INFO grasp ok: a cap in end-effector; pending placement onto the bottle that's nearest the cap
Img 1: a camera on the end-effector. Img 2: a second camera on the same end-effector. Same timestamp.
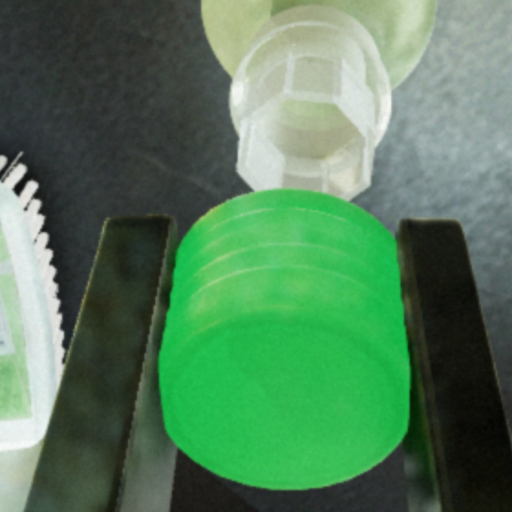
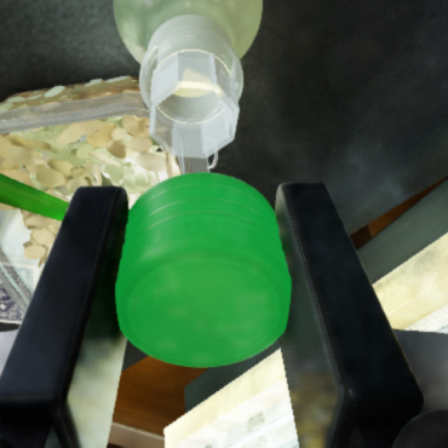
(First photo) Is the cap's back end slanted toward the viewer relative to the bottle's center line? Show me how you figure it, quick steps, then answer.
If it were straight, the cap would be seen about 34° from end-on
It's seen about 42° from end-on
Its back end leans 42 - 34 = 8° away from the viewer, so its leading end points toward the viewer
Final answer: No
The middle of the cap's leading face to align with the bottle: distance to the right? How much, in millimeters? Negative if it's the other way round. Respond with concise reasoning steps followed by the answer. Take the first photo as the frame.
Leading end at x=290, y=272, bottle at x=305, y=153
Gap along the axis ≈ 31.2 mm
Pushed straight on, it lands at x=302, y=142
Its miss has a component of 4.3 px to the left
Scale that way ≈ 7.19 px/mm
Offset = 4.3 / 7.19 = 0.6 mm
Final answer: +0.6
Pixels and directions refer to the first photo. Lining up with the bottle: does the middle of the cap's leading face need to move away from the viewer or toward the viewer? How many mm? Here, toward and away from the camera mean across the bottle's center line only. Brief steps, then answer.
The first photo: leading end at x=290, y=272, bottle at x=305, y=153
The second photo: leading end at x=200, y=232, bottle at x=193, y=122
Let g be the gap along the axis, d the offset away from the first photo's camera, and s the offset to the right in the first photo
s ≈ -0.6 mm
In the first photo it looks 12.8 mm out along the axis: 0.46 g + 0.89 d = 12.8
In the second photo it looks 18.2 mm out along the axis: 0.54 g - 0.84 d - 0.1 s = 18.2
Solving: g = 31.0 mm, d = -1.7 mm
Final answer: 1.7 mm away
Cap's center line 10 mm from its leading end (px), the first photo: x=287, y=342
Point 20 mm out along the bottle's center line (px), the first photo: x=299, y=230
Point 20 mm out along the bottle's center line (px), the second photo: x=195, y=182
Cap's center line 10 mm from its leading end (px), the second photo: x=202, y=274
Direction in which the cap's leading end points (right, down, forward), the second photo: [-0.01, -0.57, 0.82]
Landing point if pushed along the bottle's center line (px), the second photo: x=195, y=128
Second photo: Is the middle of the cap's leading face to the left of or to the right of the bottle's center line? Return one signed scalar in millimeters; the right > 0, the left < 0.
+0.4
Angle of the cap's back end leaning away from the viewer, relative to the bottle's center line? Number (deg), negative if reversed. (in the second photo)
-9
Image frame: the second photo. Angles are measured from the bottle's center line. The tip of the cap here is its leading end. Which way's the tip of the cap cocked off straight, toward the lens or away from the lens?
Away
